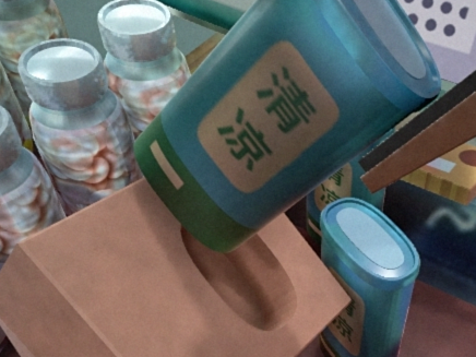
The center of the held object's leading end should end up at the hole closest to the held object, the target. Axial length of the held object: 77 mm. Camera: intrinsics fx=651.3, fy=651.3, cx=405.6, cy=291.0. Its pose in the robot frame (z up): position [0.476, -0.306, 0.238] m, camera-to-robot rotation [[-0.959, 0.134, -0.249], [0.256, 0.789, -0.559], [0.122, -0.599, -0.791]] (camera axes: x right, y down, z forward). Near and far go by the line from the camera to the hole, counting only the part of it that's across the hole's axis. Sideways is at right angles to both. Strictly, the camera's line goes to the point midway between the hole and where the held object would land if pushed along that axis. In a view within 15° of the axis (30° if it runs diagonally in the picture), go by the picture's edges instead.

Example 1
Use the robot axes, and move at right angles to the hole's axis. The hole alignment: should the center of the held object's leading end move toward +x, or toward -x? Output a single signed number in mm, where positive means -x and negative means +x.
14.1

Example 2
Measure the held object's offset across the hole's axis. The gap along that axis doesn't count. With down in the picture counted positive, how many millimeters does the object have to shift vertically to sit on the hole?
24.4 mm

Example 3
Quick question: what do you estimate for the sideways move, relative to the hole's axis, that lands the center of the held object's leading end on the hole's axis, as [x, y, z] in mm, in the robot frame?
[-14.1, 14.6, -13.5]

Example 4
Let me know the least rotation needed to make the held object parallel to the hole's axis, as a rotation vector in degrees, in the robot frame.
[-2, 4, -3]

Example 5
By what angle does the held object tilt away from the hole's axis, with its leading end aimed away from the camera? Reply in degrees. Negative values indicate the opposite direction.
-5

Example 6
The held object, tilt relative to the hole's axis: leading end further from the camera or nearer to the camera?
nearer

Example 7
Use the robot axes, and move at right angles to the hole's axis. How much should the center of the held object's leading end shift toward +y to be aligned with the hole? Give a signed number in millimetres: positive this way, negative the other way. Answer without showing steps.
14.6
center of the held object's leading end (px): (192, 191)
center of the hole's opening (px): (241, 266)
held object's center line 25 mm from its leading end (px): (241, 145)
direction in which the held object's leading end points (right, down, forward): [-0.70, 0.38, 0.61]
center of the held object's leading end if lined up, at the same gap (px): (254, 256)
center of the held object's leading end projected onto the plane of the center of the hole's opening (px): (181, 203)
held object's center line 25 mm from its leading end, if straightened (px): (234, 147)
